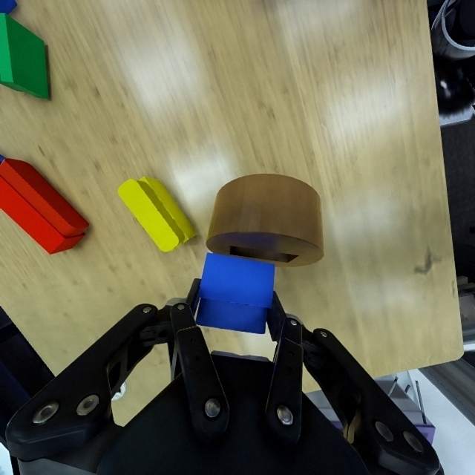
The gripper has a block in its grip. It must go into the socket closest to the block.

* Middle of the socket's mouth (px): [261, 254]
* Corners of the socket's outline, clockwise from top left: [229, 245], [299, 255], [287, 262], [229, 254]
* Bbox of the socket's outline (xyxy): [229, 245, 299, 262]
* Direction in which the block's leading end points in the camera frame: [0.15, -0.93, 0.35]
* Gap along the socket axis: 8.9 mm
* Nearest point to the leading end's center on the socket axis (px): [260, 263]
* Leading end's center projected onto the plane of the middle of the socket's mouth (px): [240, 252]

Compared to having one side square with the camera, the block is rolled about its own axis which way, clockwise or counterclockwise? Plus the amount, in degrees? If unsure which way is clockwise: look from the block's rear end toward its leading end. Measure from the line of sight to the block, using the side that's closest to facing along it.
Clockwise, 6 degrees

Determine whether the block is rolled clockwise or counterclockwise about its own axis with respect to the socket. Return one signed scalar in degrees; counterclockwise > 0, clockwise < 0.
-5

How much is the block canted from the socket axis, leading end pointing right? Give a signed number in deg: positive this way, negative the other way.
1

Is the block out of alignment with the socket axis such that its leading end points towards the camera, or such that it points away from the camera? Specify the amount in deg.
Towards, 1 degree

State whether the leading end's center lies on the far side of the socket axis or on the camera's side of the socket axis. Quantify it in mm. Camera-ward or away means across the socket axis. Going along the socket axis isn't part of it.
Can't tell exactly from this view: probably between 2.0 mm to the camera's side and 13.0 mm to the far side. A closer look or another angle would help.
